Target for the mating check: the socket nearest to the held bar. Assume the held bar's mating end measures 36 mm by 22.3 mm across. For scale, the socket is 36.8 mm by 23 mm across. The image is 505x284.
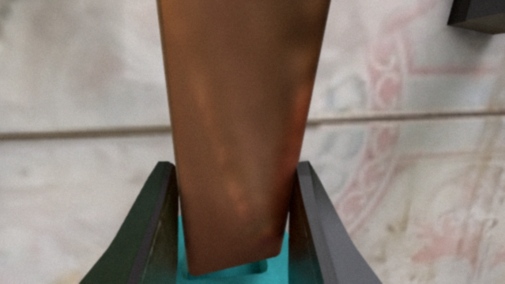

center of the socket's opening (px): [224, 252]
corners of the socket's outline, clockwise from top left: [185, 234], [260, 228], [269, 272], [180, 281]
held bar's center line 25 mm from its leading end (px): [233, 195]
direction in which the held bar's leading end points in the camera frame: [-0.07, 0.83, 0.55]
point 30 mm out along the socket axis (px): [224, 205]
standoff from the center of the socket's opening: 17.0 mm
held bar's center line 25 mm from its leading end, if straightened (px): [232, 195]
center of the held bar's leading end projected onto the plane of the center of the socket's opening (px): [230, 265]

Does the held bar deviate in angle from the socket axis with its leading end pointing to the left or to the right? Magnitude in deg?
1° left

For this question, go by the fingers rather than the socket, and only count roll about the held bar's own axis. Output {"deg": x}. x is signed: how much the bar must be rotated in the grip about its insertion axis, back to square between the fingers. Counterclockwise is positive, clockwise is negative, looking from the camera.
{"deg": -15}

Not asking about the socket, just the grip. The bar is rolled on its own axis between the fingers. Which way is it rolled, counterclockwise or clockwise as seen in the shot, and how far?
Counterclockwise, 15°

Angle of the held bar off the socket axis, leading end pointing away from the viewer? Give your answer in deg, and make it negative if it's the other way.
1

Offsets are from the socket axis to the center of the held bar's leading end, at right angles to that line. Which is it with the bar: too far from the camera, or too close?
Too close to the camera, 6.6 mm.

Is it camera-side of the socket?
Yes.

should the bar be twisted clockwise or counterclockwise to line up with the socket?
clockwise

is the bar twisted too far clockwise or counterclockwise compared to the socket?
counterclockwise
